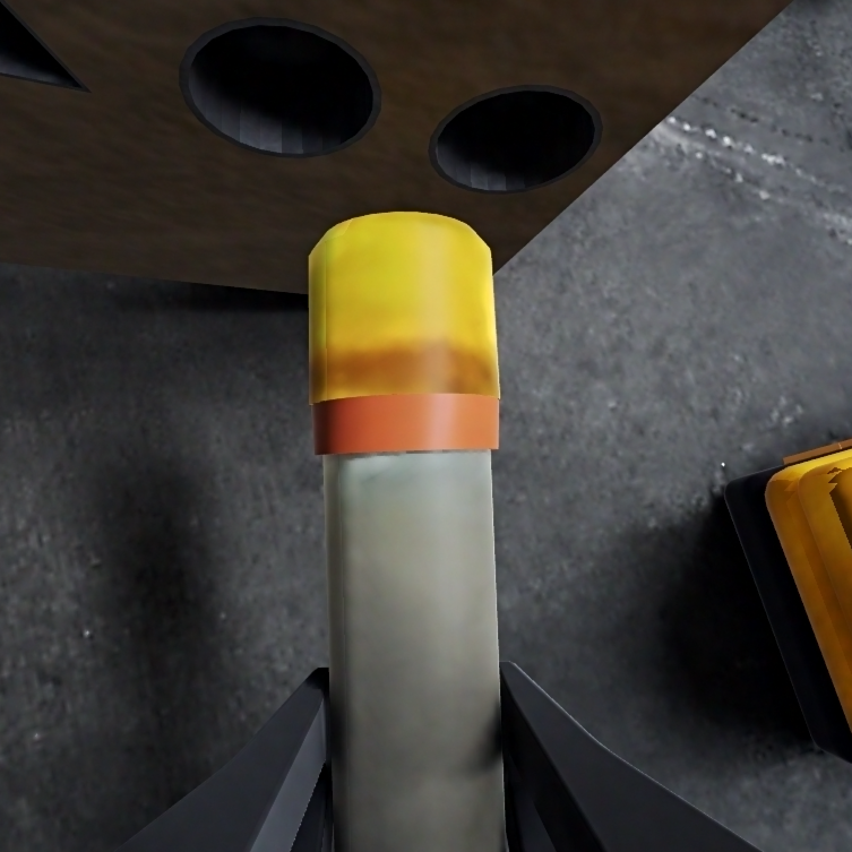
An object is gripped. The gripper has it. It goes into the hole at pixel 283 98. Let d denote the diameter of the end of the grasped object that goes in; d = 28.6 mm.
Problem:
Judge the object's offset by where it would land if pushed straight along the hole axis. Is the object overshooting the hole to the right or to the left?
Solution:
right
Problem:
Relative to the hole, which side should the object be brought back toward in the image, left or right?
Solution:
Left
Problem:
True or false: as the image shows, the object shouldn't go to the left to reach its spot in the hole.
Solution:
False
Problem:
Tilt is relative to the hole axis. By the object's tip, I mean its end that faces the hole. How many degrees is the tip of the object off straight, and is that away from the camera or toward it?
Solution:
8°, toward the camera
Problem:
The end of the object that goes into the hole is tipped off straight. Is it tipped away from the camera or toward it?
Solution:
toward
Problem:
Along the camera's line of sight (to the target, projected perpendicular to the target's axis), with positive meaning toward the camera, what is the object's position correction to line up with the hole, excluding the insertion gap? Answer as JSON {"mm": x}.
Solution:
{"mm": -2.5}
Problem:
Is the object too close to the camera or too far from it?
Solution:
Too close
